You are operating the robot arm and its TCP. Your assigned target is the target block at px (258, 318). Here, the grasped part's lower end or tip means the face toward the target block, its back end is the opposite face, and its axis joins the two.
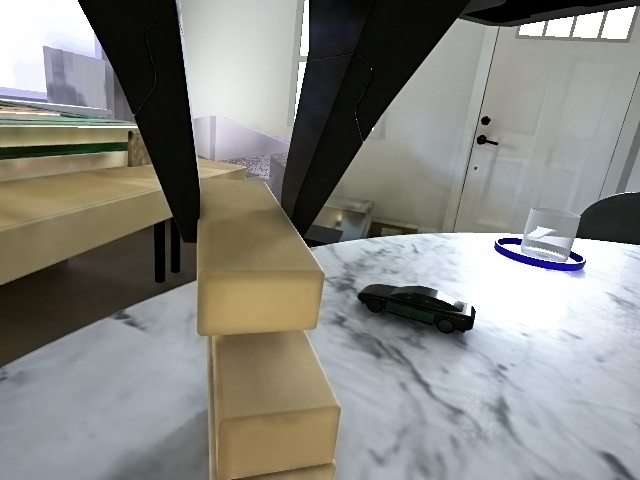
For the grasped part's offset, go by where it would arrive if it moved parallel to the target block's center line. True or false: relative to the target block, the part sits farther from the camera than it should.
True

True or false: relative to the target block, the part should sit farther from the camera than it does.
False

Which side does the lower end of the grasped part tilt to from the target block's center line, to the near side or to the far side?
Far side

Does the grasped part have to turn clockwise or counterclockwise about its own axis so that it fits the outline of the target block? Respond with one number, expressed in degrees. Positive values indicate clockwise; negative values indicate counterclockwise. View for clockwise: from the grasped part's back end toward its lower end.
1

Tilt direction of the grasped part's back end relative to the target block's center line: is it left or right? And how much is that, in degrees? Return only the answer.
1° right
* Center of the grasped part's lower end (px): (241, 257)
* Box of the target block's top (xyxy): [210, 267, 345, 424]
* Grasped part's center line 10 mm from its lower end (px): (243, 224)
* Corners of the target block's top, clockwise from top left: (210, 268), (277, 267), (345, 407), (217, 424)
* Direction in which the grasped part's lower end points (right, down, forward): [-0.13, 0.93, 0.35]
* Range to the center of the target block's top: 10.8 cm
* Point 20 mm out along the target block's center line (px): (262, 249)
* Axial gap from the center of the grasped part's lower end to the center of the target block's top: 13.3 mm
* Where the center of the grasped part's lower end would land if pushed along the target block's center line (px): (239, 299)
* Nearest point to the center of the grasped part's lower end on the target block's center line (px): (261, 273)
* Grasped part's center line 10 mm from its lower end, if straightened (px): (242, 224)
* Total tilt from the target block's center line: 4°
